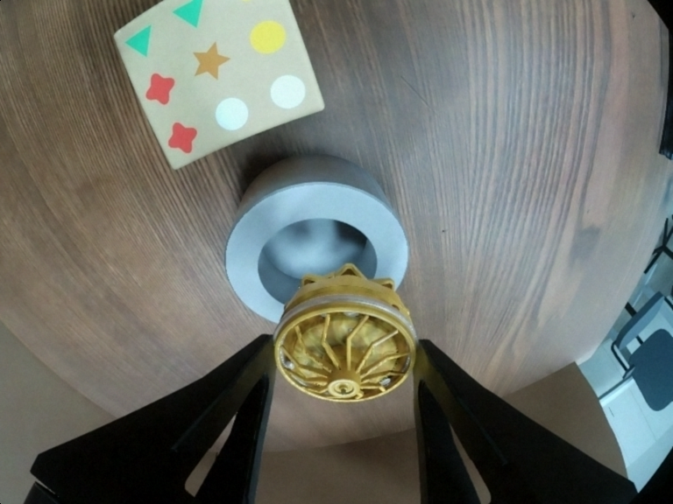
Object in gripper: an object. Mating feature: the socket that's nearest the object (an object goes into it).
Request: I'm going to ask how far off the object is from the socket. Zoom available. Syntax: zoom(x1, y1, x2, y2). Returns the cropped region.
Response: zoom(170, 110, 470, 410)
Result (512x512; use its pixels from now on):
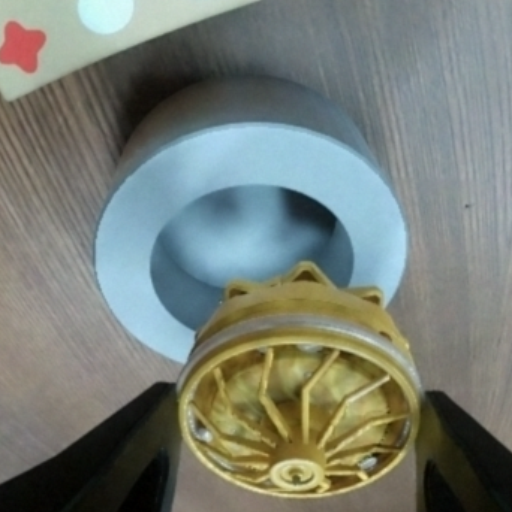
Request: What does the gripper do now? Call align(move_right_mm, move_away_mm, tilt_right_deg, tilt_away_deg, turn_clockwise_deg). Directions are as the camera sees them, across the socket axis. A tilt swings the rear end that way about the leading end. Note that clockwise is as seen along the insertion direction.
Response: align(-9.0, -9.5, 8, 11, 0)
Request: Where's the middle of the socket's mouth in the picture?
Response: [252, 274]
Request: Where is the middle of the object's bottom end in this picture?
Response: [301, 353]
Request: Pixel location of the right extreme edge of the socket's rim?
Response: [354, 260]
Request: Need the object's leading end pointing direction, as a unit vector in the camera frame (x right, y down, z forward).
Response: [0.05, -0.44, 0.89]
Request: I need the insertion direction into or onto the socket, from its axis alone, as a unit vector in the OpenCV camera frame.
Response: [-0.11, -0.59, 0.80]
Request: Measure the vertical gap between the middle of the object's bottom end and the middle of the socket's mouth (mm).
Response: 19.9 mm
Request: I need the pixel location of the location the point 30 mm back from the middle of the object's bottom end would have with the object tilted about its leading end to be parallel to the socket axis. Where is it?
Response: [320, 464]
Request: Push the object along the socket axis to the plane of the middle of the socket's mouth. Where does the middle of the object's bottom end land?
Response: [290, 296]
